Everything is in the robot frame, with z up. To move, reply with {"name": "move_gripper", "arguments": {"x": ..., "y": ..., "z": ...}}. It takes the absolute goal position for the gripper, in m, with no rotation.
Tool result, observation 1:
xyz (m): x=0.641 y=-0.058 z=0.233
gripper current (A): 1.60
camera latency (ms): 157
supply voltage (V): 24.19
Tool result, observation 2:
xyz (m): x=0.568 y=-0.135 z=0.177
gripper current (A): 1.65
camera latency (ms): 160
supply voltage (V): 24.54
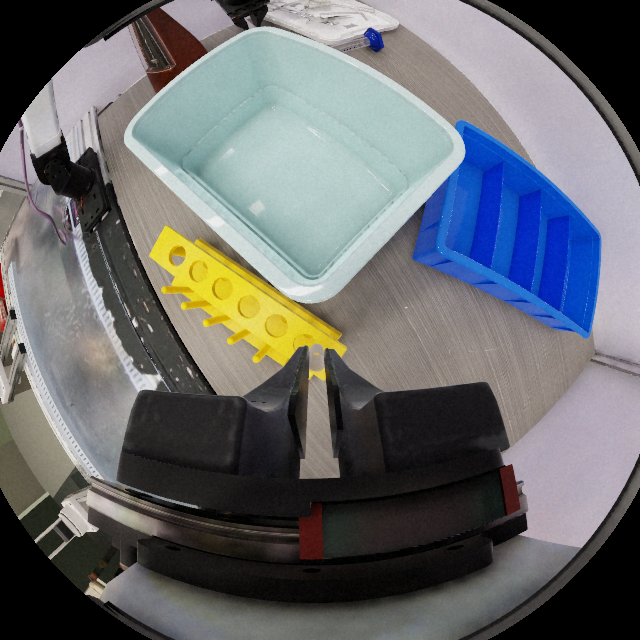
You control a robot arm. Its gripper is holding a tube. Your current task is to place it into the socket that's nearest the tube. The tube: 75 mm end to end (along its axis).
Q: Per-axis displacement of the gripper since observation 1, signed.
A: x=-0.073 y=-0.077 z=-0.056
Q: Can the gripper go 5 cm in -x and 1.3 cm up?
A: {"name": "move_gripper", "arguments": {"x": 0.518, "y": -0.135, "z": 0.190}}
